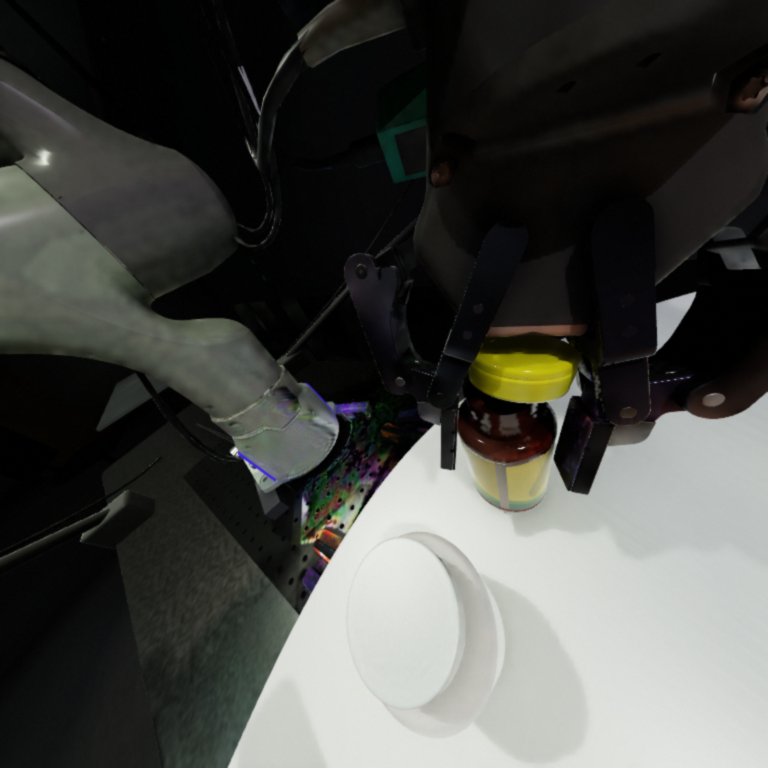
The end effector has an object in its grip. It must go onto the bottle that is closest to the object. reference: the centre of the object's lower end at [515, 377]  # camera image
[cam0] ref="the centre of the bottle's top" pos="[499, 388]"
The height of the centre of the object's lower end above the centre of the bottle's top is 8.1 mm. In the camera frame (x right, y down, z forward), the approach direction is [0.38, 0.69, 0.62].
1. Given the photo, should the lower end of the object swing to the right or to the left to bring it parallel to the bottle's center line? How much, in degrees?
Right, 10°

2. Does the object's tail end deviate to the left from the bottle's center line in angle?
No

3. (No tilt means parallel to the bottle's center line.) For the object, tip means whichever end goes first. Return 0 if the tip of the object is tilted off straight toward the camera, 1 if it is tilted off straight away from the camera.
0

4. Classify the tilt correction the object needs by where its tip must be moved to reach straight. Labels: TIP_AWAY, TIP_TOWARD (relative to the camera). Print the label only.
TIP_AWAY

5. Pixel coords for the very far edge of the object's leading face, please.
[511, 357]

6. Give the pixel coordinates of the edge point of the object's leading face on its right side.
[568, 381]

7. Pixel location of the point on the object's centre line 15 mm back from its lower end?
[521, 346]

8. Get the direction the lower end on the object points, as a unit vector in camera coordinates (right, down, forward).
[0.14, 0.84, 0.52]

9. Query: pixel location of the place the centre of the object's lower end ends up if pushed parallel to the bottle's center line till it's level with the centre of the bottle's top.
[515, 389]

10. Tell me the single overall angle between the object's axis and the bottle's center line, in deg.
17°
